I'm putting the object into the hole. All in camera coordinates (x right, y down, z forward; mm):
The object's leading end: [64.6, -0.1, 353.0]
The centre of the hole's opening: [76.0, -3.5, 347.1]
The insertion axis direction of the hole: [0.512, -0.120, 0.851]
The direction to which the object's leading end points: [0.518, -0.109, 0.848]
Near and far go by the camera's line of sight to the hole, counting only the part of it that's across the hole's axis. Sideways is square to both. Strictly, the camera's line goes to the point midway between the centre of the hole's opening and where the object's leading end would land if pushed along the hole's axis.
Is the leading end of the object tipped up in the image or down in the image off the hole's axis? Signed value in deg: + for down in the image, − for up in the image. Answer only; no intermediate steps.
+1
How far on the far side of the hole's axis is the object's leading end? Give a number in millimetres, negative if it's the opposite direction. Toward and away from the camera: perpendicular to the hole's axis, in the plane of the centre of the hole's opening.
+13
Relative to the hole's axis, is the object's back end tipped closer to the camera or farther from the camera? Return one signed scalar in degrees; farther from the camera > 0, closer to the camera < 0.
0
